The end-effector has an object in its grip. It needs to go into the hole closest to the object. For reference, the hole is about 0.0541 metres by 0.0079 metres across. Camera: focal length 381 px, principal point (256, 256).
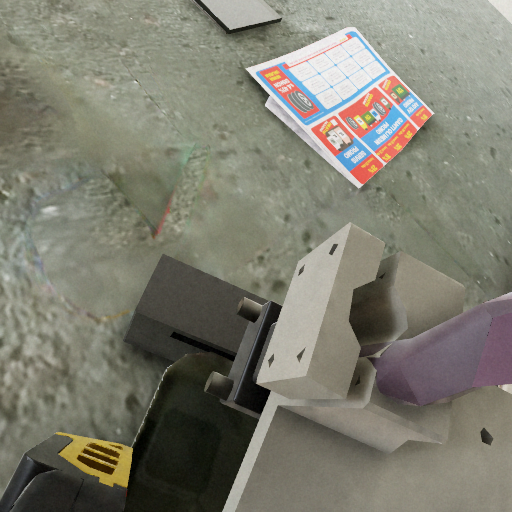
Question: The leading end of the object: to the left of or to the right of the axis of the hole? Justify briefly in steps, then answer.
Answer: Leading end at (232, 362), hole at (223, 355)
Gap along the axis ≈ 2.0 mm
Pushed straight in, it lands at (233, 358)
Its miss has a component of 11.0 px to the right
Scale that way ≈ 2.05 px/mm
Offset = 11.0 / 2.05 = 5.4 mm
Final answer: Right

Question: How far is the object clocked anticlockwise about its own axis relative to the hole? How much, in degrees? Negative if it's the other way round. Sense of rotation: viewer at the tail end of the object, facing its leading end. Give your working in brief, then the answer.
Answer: Across its leading end, its midline runs from (205, 350) to (259, 373)
Matched to the hole, that would run from (205, 350) to (259, 373)
So it's rolled about 0°
Final answer: 0

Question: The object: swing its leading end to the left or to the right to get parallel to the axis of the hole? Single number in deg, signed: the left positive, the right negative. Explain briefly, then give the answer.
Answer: Leading end at (232, 362)
50 mm back along its center line: (196, 476)
If it were straight, that would be at (199, 477)
The difference has a component of 3.0 px to the left
At about 2.45 px/mm, that's 3.0 / 2.45 = 1.2 mm
Its tail end leans asin(1.2 / 50) = 1° that way, so its leading end points to the right
Final answer: 1

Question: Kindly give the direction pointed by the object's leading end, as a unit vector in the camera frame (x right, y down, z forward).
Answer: [0.26, -0.78, 0.57]

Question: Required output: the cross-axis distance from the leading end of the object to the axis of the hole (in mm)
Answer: 5.4 mm
